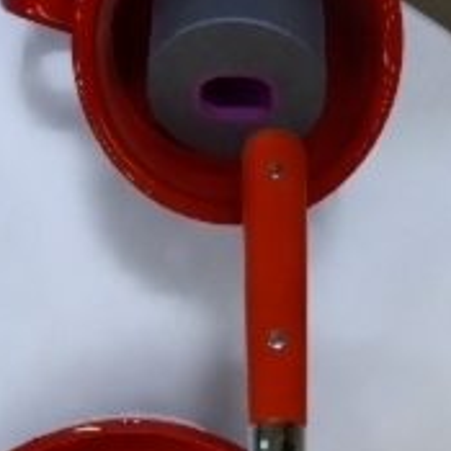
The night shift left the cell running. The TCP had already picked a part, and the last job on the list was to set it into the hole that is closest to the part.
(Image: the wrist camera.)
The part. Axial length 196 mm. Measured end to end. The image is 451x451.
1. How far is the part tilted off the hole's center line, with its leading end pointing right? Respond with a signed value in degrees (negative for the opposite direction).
-0.7

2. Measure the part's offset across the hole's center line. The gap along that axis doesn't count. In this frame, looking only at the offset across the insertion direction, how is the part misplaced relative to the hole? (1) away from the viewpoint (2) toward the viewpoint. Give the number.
1

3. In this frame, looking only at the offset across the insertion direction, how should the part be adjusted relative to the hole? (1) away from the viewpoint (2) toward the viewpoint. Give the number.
2

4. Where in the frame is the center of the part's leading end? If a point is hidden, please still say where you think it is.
(273, 134)

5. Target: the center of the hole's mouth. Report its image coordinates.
(236, 98)

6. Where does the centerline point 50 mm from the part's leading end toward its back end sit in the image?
(275, 285)

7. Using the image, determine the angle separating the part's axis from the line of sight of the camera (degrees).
47.0 degrees

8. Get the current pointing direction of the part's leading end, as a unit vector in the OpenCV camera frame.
[0.00, -0.91, 0.42]

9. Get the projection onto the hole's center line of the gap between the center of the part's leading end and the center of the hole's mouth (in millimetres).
11.9 mm

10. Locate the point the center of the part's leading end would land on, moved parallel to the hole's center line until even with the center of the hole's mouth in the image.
(273, 103)
